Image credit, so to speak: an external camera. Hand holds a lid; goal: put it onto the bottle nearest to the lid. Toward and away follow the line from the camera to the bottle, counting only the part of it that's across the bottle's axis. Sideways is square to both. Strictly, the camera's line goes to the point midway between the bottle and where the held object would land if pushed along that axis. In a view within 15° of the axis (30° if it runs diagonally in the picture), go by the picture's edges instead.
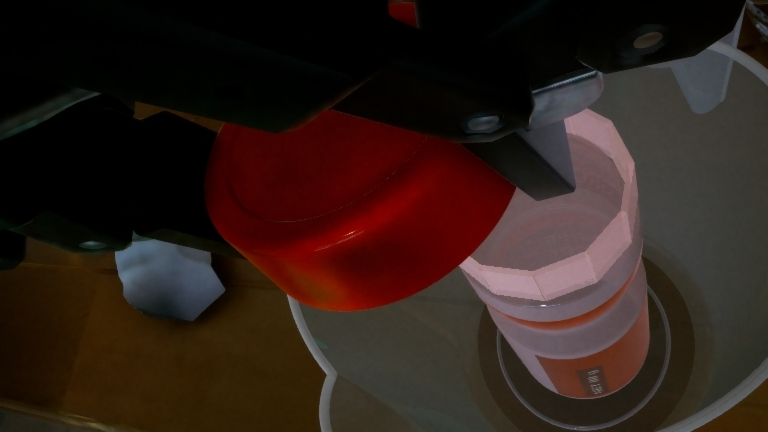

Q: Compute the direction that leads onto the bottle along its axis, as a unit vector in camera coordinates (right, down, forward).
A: [0.37, 0.44, 0.82]
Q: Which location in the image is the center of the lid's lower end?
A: (383, 181)
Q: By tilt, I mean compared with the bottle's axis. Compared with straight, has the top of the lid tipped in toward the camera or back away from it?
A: It has tipped 10.5 degrees back away from the camera.
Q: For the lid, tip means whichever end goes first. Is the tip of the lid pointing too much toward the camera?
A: Yes
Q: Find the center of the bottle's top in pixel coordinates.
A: (525, 180)
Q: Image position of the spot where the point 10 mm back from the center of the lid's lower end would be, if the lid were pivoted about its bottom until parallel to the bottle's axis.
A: (362, 153)
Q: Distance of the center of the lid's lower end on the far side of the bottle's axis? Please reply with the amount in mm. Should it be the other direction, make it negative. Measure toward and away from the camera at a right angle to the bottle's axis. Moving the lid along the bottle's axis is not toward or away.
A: -7.4
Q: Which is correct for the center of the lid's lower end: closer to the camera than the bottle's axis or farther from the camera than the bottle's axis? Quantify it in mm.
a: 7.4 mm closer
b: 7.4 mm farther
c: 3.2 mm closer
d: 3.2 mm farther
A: a
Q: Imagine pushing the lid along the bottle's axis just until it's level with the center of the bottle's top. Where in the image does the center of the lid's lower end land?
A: (441, 257)
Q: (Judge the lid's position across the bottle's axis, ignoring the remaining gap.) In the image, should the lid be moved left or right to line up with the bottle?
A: Right
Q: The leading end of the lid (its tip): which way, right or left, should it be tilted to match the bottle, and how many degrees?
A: Left, 2.9°
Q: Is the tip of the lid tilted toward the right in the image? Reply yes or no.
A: yes
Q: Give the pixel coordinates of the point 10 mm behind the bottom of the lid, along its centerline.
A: (356, 148)
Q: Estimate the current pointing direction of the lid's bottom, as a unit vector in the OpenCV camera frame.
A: [0.47, 0.55, 0.69]
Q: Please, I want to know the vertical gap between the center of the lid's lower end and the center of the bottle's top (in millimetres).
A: 36.7
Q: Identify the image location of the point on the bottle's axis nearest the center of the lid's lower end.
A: (487, 86)
